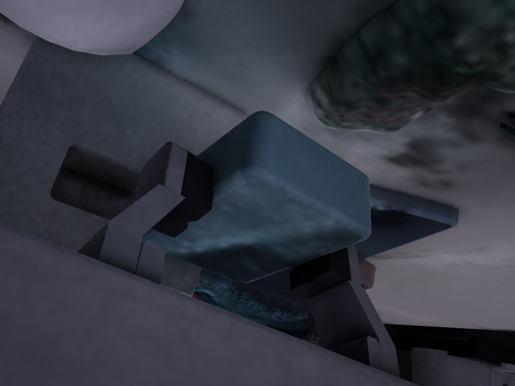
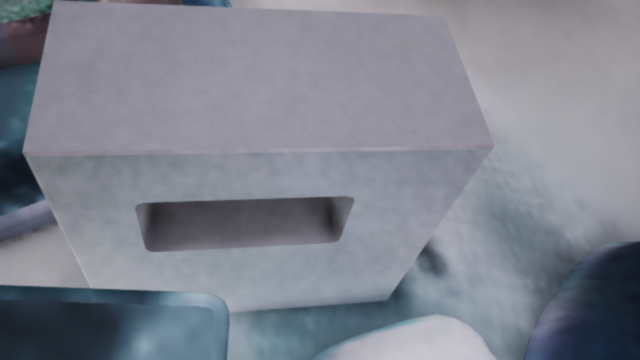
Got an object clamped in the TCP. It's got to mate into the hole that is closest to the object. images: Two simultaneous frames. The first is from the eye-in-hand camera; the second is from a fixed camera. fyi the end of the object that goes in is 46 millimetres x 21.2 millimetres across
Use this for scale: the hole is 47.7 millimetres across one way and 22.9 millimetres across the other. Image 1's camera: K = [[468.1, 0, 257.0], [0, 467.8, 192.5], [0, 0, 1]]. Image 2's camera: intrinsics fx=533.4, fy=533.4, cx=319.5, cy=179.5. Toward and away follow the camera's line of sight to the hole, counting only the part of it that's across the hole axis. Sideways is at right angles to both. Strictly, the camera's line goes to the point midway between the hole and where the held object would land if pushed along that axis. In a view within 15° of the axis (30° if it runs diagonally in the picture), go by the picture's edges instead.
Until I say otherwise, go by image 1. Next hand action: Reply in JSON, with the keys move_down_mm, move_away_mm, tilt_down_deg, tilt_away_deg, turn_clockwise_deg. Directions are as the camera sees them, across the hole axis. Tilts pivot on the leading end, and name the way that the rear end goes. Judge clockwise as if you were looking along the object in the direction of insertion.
{"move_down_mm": -27.8, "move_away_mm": -11.3, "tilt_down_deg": 6, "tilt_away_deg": -14, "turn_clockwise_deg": 0}
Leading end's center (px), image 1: (197, 240)
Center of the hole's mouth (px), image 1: (122, 193)
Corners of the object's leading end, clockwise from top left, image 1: (150, 191), (247, 236), (240, 285), (136, 244)
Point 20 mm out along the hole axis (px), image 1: (136, 182)
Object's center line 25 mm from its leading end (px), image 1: (238, 217)
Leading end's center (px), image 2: (106, 295)
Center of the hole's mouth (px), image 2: (247, 225)
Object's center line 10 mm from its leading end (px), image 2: (97, 352)
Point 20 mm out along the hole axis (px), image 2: (253, 307)
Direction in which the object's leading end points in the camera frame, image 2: [0.01, -0.94, 0.34]
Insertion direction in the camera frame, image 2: [-0.13, -0.83, 0.54]
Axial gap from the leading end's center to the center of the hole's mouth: 20 mm
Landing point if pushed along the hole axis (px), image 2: (113, 203)
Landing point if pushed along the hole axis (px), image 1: (178, 245)

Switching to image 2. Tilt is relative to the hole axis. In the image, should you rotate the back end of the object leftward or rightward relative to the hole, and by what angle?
Rightward, 5°
